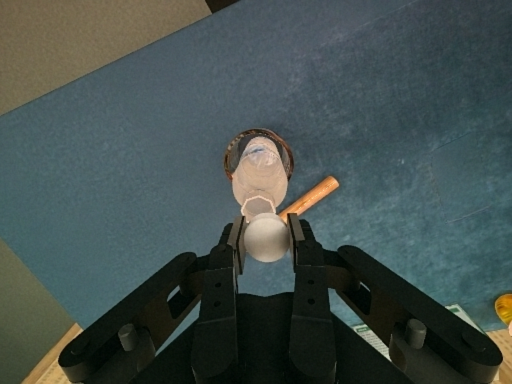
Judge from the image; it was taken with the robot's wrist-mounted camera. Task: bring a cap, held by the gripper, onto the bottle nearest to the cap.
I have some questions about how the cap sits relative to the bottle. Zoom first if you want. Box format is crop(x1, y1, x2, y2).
crop(210, 170, 310, 270)
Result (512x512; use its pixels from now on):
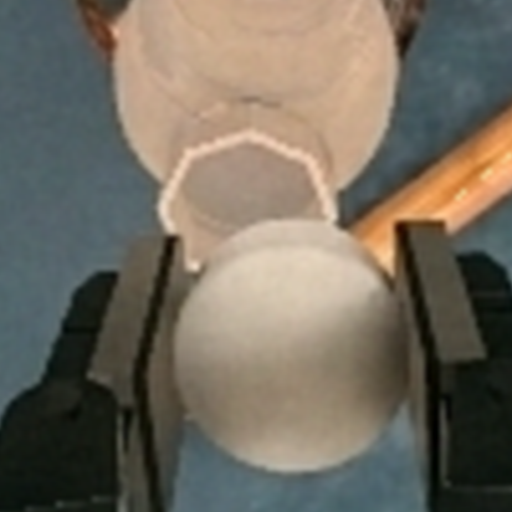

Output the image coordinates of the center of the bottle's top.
(247, 213)

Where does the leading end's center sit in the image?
(292, 326)

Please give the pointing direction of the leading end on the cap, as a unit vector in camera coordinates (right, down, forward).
[0.06, -0.11, 0.99]

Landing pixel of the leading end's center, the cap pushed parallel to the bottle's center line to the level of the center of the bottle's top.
(292, 302)

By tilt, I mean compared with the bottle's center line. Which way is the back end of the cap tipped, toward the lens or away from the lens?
Toward the lens

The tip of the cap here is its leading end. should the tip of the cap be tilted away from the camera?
no

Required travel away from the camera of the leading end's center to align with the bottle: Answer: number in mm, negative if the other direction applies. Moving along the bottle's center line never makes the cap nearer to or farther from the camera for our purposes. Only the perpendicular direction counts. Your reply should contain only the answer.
-14.2

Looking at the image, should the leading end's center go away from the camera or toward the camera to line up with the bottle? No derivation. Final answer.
toward
